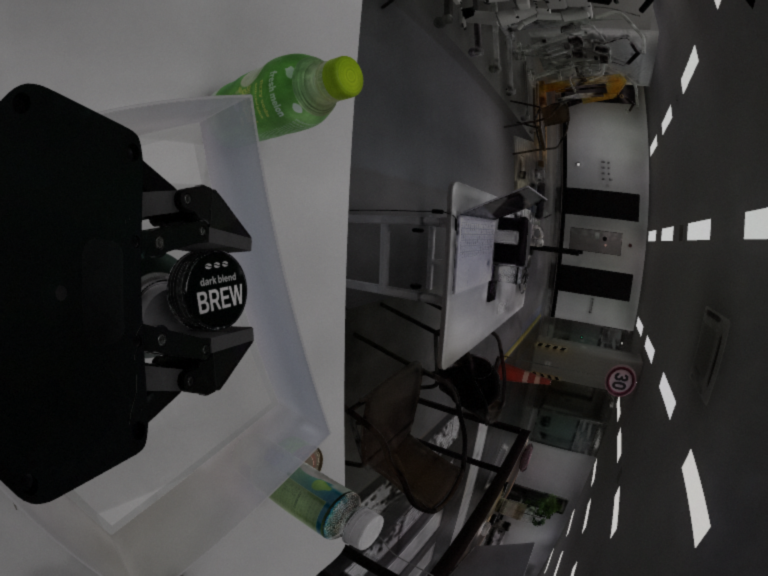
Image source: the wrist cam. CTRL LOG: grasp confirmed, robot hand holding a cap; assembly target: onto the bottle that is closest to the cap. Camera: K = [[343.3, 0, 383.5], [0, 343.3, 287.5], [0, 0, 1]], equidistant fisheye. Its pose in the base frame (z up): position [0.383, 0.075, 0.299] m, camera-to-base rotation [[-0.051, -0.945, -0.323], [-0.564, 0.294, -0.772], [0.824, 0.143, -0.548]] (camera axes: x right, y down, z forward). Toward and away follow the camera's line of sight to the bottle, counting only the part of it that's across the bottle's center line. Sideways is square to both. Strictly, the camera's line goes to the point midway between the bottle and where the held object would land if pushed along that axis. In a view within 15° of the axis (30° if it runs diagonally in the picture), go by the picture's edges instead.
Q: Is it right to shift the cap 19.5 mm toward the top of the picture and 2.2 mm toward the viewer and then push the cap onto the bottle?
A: No. That move goes the wrong way. Swing the cap's back end 11° toward the bottom of the picture, pivoting on its leading end. Move the cap 19.5 mm toward the bottom of the picture and 2.2 mm toward the viewer. Then slide it straight on.
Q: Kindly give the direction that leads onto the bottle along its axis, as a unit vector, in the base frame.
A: [0.00, 0.00, -1.00]
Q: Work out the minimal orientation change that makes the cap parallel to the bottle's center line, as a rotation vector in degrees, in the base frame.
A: [-9, -7, 0]
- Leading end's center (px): (198, 290)
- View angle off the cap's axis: 32°
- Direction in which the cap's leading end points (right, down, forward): [-0.89, 0.02, 0.46]
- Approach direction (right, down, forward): [-0.82, -0.14, 0.55]
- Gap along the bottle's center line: 7.6 mm
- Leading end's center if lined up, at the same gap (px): (179, 325)
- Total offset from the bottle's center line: 19.6 mm
